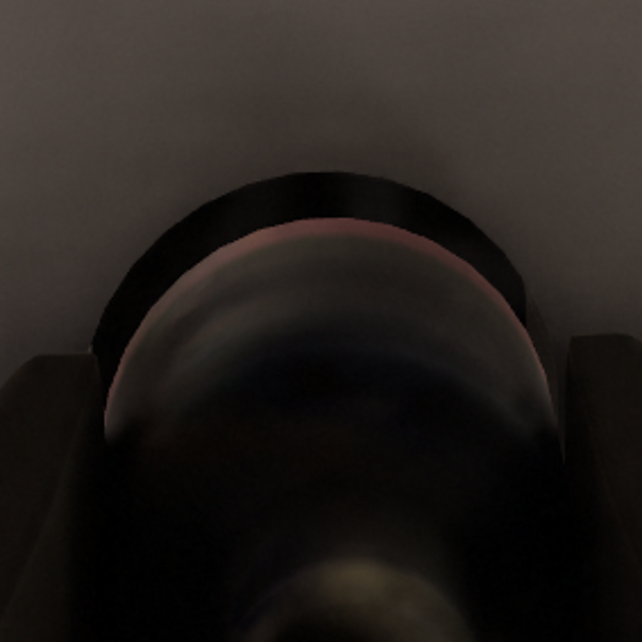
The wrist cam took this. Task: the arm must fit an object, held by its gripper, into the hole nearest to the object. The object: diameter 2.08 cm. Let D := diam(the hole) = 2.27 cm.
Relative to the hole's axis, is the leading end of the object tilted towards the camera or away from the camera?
away
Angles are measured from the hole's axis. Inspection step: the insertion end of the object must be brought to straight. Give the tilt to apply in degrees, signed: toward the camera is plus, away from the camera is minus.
5°
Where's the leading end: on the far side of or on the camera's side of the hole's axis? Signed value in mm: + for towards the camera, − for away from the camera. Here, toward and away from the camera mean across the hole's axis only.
-0.3
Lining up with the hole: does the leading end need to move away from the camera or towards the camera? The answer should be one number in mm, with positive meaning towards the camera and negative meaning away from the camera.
0.3
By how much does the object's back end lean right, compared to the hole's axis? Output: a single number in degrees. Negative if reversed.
-1
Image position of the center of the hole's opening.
[320, 411]
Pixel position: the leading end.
[329, 445]
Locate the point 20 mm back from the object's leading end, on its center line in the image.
[341, 604]
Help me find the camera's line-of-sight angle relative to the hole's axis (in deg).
20 degrees
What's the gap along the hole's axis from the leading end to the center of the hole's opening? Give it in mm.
3.6 mm
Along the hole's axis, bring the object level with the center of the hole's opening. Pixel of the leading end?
[325, 416]
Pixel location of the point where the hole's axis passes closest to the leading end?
[323, 440]
